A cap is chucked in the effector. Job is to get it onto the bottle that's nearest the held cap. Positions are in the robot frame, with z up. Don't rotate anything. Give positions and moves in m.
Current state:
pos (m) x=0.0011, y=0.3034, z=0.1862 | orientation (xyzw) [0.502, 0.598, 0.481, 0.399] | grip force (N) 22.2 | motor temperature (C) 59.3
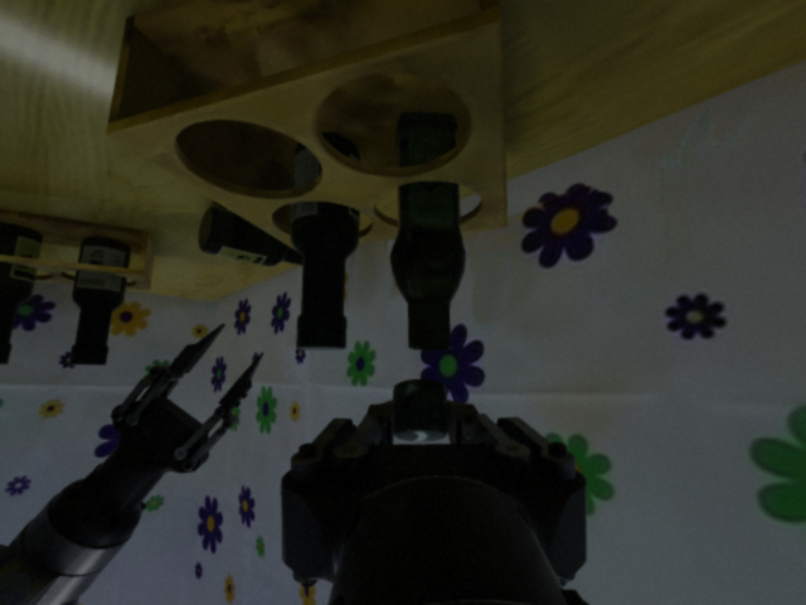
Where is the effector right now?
x=0.0011, y=0.3034, z=0.1862

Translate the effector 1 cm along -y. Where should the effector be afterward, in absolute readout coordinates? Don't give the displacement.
x=0.0011, y=0.2934, z=0.1862
